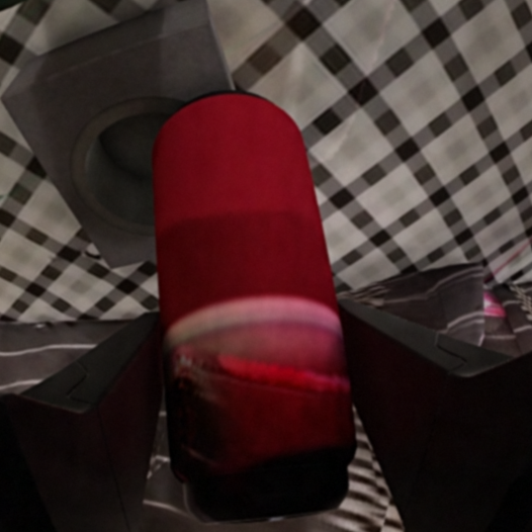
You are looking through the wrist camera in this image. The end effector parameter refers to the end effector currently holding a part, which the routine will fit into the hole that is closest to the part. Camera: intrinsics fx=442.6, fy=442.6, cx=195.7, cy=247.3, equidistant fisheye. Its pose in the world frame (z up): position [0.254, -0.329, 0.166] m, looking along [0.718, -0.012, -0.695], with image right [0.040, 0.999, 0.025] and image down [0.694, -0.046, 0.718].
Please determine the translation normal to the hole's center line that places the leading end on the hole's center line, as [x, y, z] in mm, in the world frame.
[14.1, -25.9, 0.0]

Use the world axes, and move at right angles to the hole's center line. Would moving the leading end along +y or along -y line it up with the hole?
-y

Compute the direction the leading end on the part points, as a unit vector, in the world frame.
[-0.12, -0.01, -0.99]

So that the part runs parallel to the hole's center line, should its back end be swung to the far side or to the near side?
Near side

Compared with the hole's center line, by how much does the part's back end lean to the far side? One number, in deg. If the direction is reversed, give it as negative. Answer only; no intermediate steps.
7

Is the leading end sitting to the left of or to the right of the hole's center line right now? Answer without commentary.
Right

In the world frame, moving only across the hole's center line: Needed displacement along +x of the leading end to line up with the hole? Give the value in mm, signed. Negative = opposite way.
14.1

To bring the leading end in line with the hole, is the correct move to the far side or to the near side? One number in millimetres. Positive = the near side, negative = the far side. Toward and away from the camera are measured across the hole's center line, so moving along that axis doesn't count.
-14.9

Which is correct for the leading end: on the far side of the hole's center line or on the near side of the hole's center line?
Near side
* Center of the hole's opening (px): [155, 174]
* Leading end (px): [226, 143]
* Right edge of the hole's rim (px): [225, 172]
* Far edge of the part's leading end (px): [224, 189]
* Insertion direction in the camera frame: [-0.02, -0.72, 0.70]
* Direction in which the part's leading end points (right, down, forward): [-0.04, -0.80, 0.60]
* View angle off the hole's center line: 37°
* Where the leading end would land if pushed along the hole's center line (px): [225, 138]
